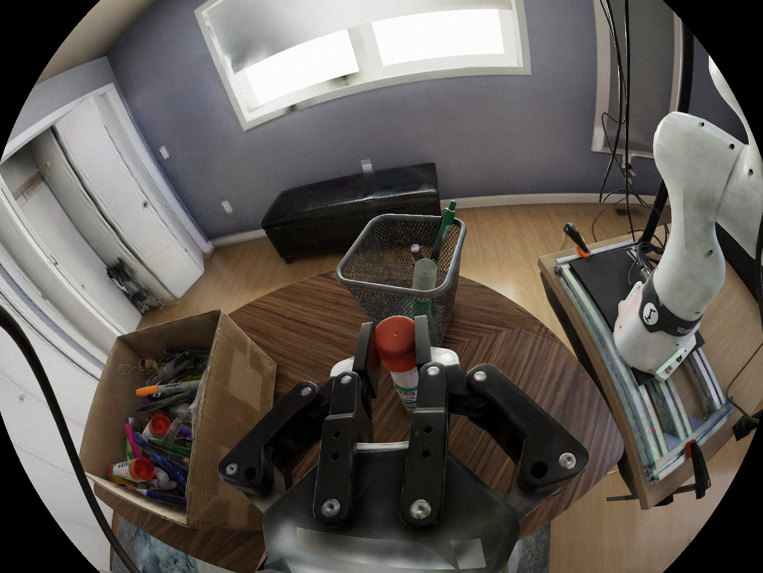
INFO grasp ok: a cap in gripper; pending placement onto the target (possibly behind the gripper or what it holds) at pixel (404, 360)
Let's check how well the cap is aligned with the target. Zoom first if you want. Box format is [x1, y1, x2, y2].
[350, 290, 450, 390]
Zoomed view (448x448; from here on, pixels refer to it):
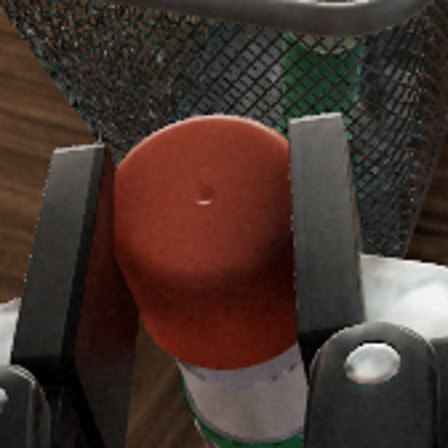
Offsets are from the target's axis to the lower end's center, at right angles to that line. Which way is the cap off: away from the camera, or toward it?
toward
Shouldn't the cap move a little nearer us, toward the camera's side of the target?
No
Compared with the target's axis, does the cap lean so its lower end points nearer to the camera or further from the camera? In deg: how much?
1° nearer
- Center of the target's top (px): (244,316)
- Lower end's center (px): (231,283)
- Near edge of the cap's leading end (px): (259,365)
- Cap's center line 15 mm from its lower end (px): (213,224)
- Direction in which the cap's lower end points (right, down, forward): [0.21, 0.68, 0.70]
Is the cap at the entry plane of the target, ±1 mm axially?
No
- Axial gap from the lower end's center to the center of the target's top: 15.3 mm
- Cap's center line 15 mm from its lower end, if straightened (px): (213,225)
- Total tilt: 1°
